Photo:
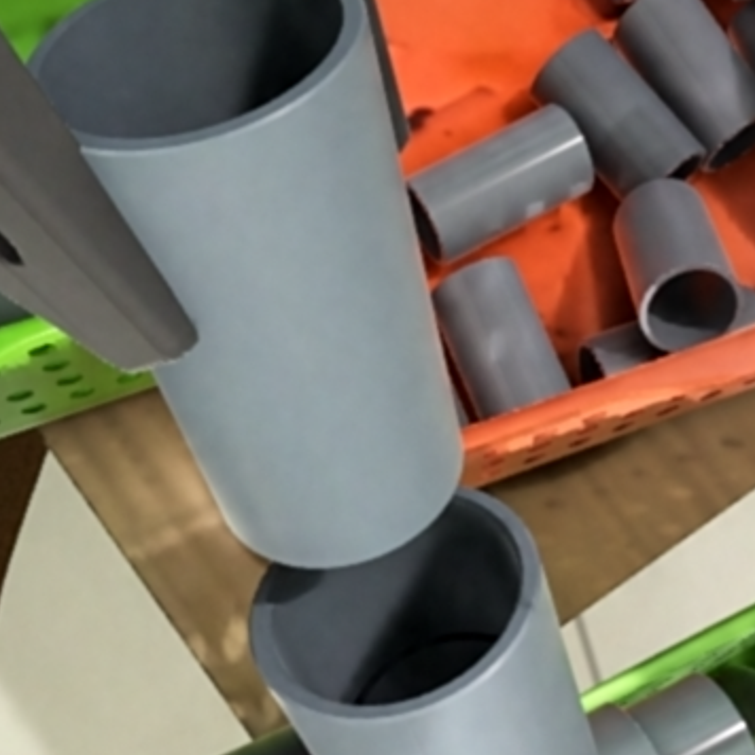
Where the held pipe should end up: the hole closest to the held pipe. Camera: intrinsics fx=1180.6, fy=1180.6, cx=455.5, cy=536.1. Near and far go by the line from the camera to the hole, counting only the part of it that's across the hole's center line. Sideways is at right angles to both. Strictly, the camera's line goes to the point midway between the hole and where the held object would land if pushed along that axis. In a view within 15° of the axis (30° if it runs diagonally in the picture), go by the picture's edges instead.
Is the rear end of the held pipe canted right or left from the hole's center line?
Right

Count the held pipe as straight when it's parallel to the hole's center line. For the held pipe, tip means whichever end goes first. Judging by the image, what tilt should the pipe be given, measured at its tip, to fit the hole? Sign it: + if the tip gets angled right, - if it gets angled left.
3°

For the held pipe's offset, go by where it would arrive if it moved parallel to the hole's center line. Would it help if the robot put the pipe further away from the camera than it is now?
No

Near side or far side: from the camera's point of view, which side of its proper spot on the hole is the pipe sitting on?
Far side

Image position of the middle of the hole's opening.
(390, 591)

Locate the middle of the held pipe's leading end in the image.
(340, 467)

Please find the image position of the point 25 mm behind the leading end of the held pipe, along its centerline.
(286, 316)

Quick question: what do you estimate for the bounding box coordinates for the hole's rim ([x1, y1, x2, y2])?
[265, 493, 520, 703]

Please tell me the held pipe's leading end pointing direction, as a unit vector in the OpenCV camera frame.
[0.15, 0.60, 0.79]

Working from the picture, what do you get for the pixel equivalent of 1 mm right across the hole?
8.0

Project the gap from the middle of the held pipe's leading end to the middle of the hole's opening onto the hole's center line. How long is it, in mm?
12.8 mm

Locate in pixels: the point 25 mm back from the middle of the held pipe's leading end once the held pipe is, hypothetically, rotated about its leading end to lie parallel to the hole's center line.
(268, 308)

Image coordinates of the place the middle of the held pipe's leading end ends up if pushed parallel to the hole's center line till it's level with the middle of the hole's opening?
(370, 534)
